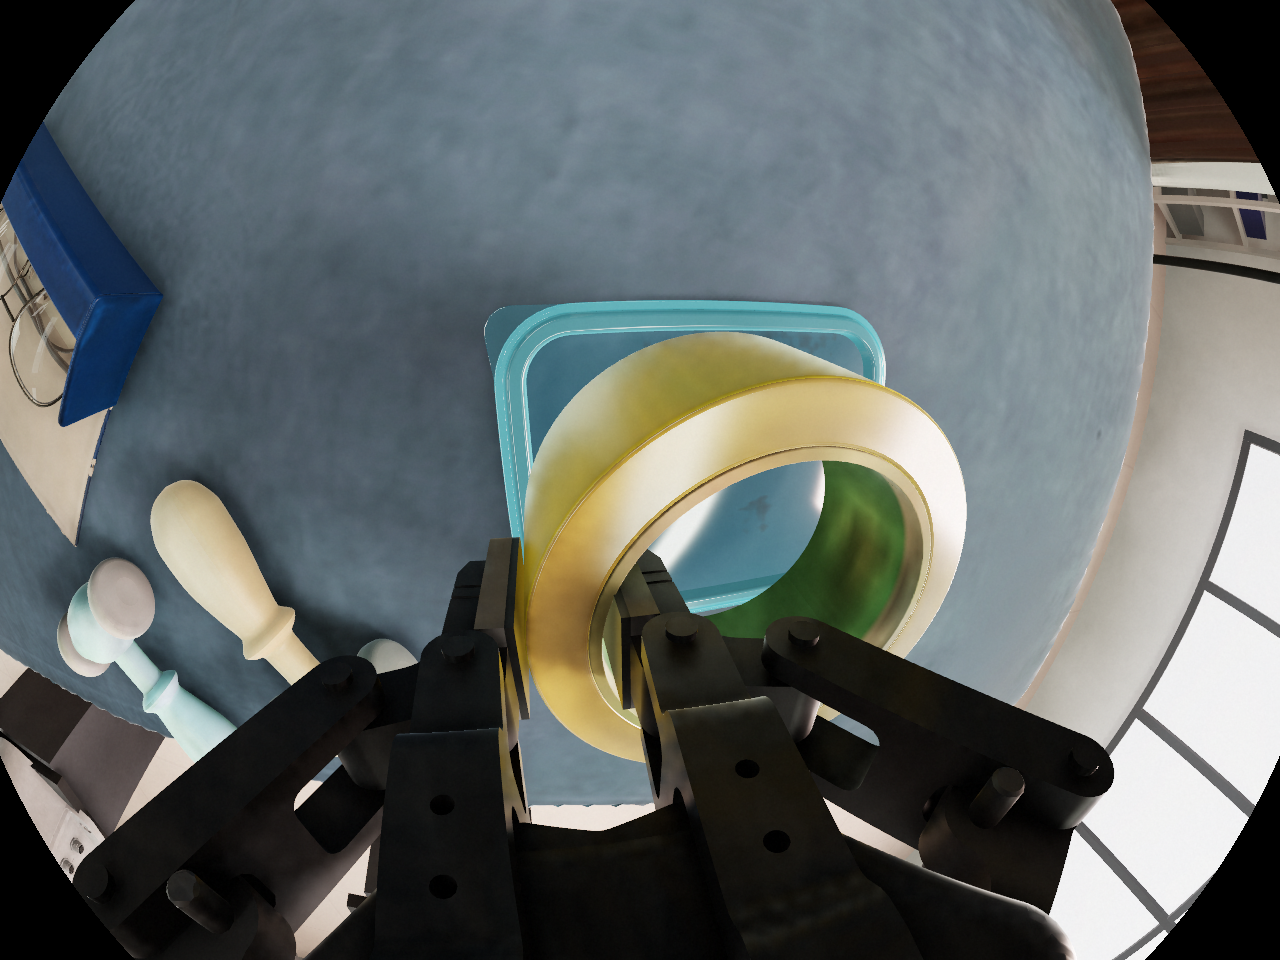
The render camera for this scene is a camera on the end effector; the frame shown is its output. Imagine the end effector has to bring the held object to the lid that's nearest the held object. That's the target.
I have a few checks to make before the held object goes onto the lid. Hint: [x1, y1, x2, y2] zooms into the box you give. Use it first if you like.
[270, 120, 1010, 860]
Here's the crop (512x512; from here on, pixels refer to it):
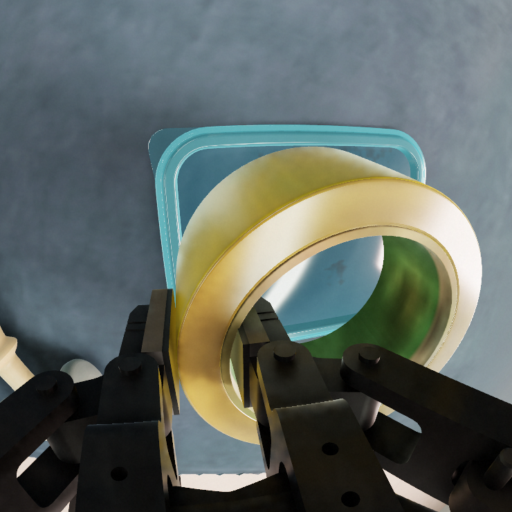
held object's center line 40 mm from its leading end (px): (343, 335)
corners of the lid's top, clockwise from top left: (158, 137), (427, 137), (407, 316), (184, 356)
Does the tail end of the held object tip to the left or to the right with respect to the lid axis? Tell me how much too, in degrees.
left, 1 deg
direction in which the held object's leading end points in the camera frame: [-0.20, -0.43, 0.88]
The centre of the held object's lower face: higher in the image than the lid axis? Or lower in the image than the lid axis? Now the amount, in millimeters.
lower, 3.9 mm
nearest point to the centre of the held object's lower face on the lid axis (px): (334, 263)
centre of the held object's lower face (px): (304, 275)
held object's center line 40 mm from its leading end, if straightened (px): (347, 323)
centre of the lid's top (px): (312, 245)
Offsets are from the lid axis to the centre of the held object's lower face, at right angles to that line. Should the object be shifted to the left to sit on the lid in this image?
No
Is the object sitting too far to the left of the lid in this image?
Yes
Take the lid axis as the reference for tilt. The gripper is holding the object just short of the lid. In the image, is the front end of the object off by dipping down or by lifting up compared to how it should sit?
up
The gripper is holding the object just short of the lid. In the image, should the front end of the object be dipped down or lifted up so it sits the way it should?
down
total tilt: 7 deg
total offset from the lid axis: 14.0 mm
